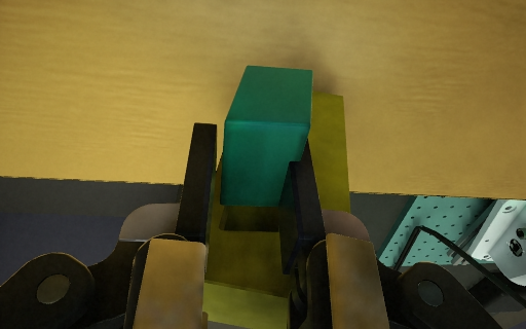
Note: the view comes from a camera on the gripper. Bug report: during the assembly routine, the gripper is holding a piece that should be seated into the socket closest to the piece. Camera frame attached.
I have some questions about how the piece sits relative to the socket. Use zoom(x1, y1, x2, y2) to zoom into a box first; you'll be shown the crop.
zoom(120, 40, 350, 270)
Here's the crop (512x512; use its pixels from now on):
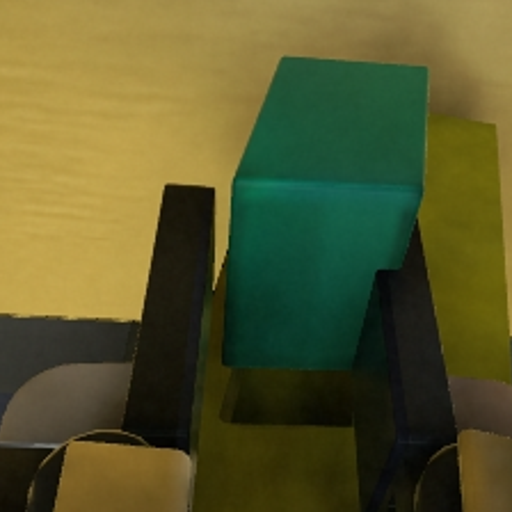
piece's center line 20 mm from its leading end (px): (324, 198)
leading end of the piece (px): (311, 297)
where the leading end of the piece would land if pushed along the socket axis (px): (301, 359)
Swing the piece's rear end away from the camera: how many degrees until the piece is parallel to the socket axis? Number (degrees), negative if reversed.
-3
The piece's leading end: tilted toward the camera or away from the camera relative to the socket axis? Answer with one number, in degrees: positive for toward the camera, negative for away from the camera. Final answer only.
3
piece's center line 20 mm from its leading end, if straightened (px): (326, 203)
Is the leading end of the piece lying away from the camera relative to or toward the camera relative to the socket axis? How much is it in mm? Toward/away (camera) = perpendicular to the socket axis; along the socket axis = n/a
3 mm toward
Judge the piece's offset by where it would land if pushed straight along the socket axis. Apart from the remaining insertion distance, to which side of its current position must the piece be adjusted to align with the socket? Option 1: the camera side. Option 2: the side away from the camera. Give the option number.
2
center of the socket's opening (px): (304, 348)
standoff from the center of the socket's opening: 17 mm
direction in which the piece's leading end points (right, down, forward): [-0.10, 0.72, 0.69]
